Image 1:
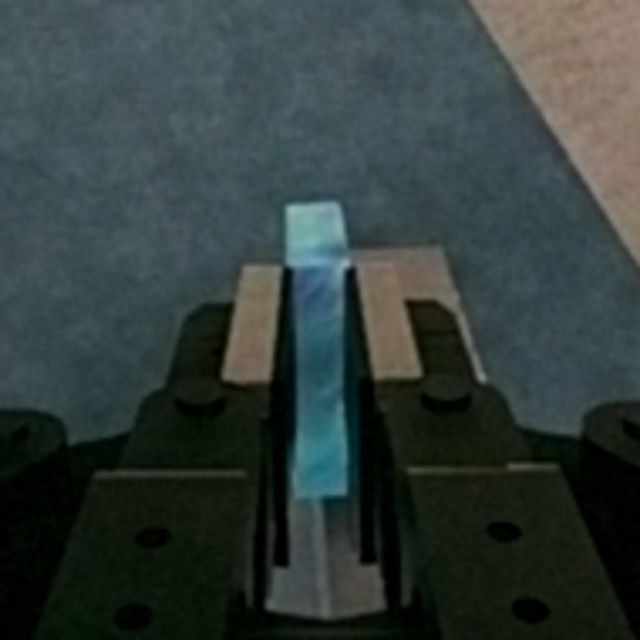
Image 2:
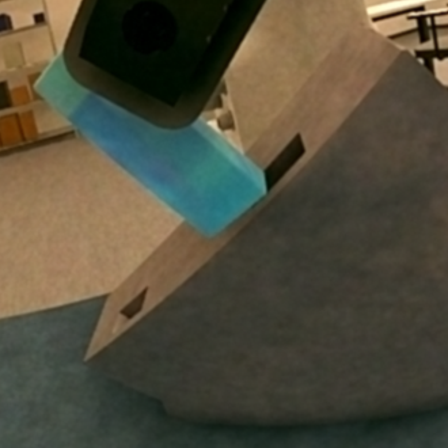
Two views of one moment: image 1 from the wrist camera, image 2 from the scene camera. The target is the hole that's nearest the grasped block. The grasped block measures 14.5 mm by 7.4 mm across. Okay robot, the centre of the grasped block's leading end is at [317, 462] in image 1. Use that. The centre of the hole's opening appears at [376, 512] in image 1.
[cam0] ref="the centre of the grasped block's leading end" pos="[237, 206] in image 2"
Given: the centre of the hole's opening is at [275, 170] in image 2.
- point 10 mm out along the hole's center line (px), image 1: [377, 457]
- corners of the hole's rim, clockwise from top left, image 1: [341, 478], [401, 476], [414, 549], [350, 552]
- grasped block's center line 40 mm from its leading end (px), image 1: [316, 244]
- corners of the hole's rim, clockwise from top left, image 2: [299, 131], [306, 151], [250, 209], [249, 185]
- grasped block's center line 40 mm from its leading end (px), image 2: [70, 61]
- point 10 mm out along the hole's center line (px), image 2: [236, 143]
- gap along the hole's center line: 4.2 mm
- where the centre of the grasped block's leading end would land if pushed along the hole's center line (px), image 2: [255, 217]
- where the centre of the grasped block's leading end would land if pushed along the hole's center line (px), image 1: [317, 484]
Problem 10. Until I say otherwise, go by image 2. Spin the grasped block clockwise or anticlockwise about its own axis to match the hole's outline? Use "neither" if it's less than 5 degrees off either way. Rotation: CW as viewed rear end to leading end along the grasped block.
neither
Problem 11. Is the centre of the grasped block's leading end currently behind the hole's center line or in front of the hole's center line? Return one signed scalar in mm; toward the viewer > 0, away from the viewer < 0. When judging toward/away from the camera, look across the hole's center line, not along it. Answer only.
4.6
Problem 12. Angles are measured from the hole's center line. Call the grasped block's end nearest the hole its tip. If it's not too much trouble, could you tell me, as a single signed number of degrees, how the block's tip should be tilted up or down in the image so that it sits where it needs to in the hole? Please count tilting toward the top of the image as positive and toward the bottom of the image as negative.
+7°
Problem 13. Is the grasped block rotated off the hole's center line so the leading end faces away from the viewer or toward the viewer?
away
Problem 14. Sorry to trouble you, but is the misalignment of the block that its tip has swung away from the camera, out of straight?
Yes
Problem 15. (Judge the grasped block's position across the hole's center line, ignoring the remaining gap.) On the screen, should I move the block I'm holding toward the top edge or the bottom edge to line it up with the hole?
top
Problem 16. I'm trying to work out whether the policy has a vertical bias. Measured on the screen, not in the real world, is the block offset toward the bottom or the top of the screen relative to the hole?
Bottom
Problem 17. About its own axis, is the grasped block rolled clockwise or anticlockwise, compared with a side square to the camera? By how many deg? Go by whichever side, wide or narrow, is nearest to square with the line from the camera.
clockwise, 25 degrees
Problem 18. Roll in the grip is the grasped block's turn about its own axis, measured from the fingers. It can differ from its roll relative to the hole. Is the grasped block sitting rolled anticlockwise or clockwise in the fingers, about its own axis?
anticlockwise
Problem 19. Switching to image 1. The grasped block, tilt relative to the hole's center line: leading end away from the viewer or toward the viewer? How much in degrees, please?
away, 7 degrees
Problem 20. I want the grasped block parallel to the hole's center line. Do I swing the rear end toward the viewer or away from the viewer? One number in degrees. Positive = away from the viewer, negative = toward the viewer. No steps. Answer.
7
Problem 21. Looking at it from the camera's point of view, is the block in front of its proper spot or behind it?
behind
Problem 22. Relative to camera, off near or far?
Far
